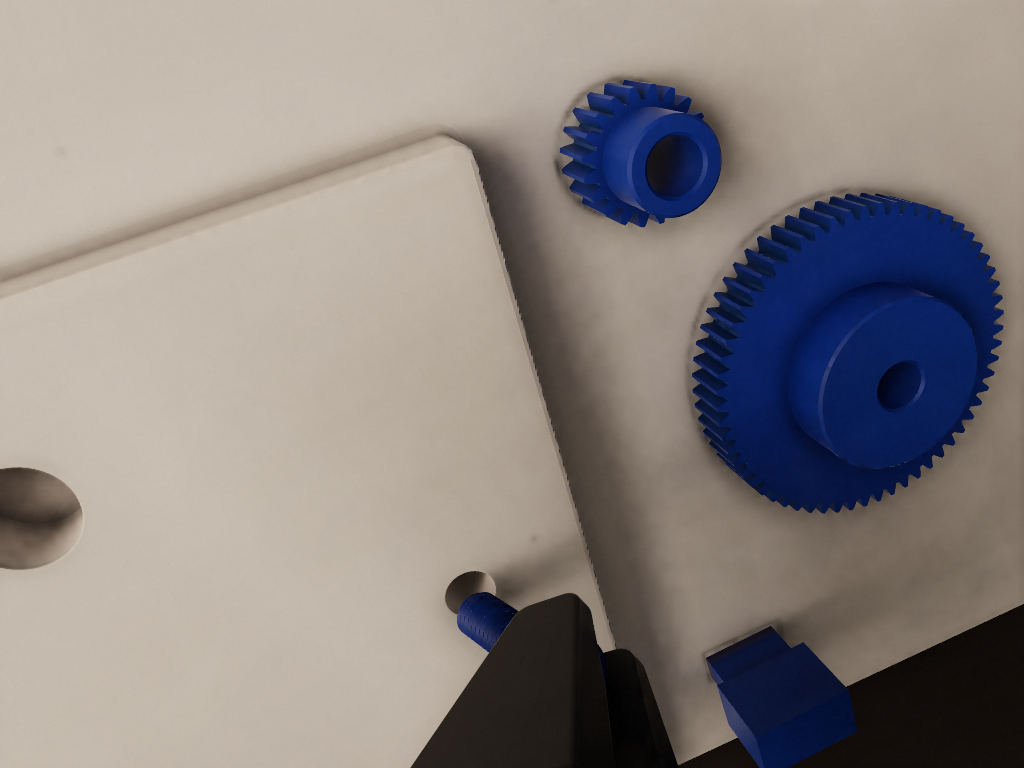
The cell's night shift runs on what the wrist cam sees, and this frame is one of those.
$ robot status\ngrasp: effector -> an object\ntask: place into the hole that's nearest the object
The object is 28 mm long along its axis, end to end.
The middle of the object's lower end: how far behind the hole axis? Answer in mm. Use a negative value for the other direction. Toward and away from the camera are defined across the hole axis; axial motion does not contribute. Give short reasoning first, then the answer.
Leading end at (477, 613), hole at (470, 594)
Gap along the axis ≈ 5.1 mm
Pushed straight in, it lands at (470, 597)
Its miss has a component of 2.4 px away from the viewer
Scale that way ≈ 4.61 px/mm
Offset = 2.4 / 4.61 = 0.5 mm
So: 0.5

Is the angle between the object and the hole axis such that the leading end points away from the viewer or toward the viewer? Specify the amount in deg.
5 degrees away

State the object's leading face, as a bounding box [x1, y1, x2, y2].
[456, 590, 497, 636]

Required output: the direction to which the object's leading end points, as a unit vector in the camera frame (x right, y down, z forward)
[-0.53, -0.14, 0.84]

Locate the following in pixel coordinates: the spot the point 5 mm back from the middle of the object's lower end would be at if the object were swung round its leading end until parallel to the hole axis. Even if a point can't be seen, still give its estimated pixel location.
(485, 630)
